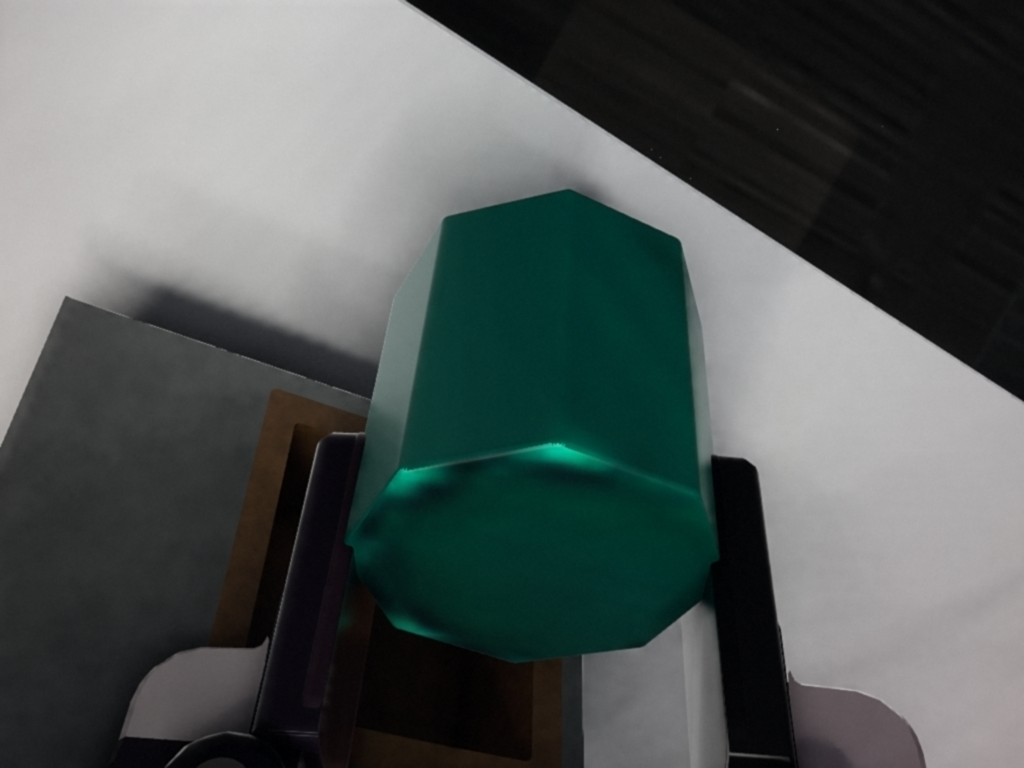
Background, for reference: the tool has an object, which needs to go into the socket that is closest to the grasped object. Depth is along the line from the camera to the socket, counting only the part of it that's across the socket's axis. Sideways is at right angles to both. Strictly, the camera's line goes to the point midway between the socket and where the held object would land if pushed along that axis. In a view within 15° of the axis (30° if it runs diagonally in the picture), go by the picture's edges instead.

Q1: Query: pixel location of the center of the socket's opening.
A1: x=406, y=585
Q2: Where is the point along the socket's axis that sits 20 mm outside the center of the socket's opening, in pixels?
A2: x=469, y=513
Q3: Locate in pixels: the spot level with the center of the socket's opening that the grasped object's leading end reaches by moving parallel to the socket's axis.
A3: x=421, y=564
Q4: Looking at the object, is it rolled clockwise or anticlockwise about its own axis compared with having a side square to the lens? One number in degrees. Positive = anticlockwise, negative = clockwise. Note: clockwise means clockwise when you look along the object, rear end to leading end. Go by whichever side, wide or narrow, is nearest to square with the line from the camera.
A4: 27
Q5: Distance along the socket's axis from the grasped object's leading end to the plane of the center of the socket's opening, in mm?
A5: 15.6 mm
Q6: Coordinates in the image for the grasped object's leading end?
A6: x=470, y=509
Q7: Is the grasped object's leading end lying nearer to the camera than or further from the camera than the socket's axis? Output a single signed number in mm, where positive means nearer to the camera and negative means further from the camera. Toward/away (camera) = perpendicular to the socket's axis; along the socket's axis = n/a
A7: -4.3
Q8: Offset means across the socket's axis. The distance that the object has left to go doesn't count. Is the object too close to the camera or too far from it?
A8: Too far
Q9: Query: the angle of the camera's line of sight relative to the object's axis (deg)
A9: 42
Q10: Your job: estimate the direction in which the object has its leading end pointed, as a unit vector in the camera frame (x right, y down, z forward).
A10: [-0.46, 0.58, 0.67]
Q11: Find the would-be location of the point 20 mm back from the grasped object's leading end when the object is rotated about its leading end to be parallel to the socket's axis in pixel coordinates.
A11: x=544, y=425
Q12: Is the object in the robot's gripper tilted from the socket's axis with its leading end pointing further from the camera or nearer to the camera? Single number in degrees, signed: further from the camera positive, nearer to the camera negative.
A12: -1
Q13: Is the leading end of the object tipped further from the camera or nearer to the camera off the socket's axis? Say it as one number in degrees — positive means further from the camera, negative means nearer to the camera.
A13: -1
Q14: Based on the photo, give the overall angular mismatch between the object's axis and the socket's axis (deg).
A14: 1
